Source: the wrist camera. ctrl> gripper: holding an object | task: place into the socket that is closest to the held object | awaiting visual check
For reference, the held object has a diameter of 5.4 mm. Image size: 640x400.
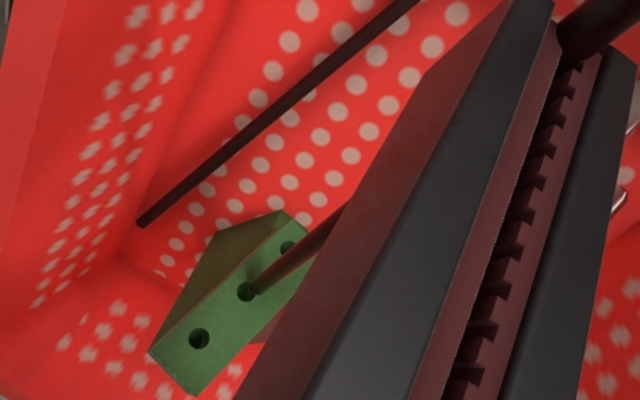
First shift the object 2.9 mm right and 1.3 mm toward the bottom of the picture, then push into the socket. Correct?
Not yet. That move goes the wrong way. Swing the object's rear end 2° left and 6° toward the bottom of the picture, pivoting on its leading end. Shift the object 2.9 mm left and 1.3 mm toward the bottom of the picture. Then slide it straight in.
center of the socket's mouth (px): [246, 291]
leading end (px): [257, 287]
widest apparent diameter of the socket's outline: 20 px
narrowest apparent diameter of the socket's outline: 19 px
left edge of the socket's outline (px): [236, 291]
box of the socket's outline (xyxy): [236, 281, 256, 301]
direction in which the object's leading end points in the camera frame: [-0.38, 0.36, 0.85]
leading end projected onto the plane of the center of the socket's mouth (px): [255, 288]
